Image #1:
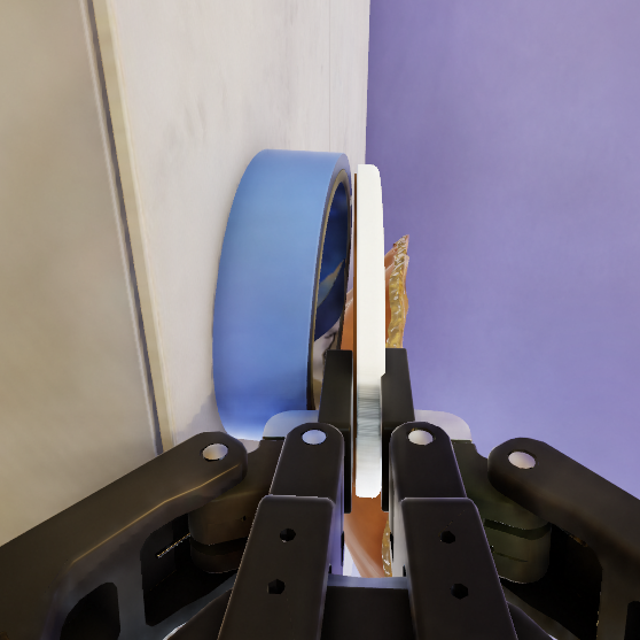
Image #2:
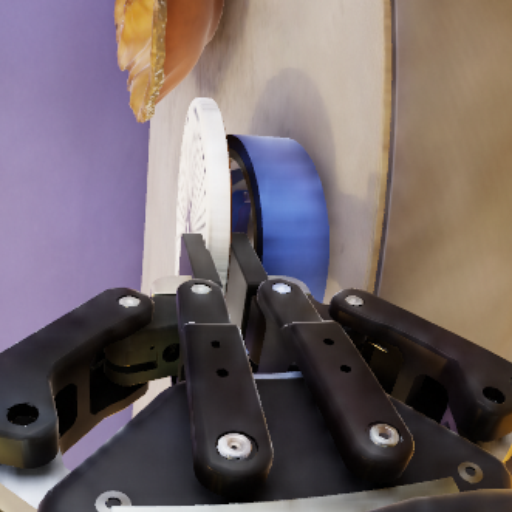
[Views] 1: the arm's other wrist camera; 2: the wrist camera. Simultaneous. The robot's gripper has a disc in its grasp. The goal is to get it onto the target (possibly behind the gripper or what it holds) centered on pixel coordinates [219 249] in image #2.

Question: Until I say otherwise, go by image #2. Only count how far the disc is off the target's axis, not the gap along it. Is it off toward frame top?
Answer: Yes
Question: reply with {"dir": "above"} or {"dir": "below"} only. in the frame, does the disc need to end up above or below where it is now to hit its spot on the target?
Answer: {"dir": "below"}
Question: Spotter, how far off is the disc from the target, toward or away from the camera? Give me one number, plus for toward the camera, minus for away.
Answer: +4 mm
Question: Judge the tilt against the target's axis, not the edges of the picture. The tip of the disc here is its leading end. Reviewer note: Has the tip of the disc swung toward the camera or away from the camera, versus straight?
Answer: The tip has swung 6.8° toward the camera.
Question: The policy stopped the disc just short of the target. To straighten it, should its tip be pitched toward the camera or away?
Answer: Its tip should be pitched away from the camera.
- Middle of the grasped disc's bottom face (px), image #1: (353, 321)
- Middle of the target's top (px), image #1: (335, 293)
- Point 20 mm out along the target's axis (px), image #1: (396, 298)
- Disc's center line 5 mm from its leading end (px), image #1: (368, 321)
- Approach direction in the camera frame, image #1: [-0.99, -0.07, 0.13]
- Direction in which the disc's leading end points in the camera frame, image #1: [-1.00, 0.00, 0.03]
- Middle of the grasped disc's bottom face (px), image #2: (207, 229)
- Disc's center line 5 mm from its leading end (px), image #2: (195, 229)
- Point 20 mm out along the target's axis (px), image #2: (172, 248)
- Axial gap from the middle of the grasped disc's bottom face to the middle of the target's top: 7 mm
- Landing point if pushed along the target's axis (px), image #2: (222, 230)
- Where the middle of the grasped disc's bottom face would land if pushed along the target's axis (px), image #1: (334, 319)
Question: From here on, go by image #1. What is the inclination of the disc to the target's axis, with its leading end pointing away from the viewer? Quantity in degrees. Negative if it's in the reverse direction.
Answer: -4.9
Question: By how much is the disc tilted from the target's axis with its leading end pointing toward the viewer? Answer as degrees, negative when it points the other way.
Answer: 4.9
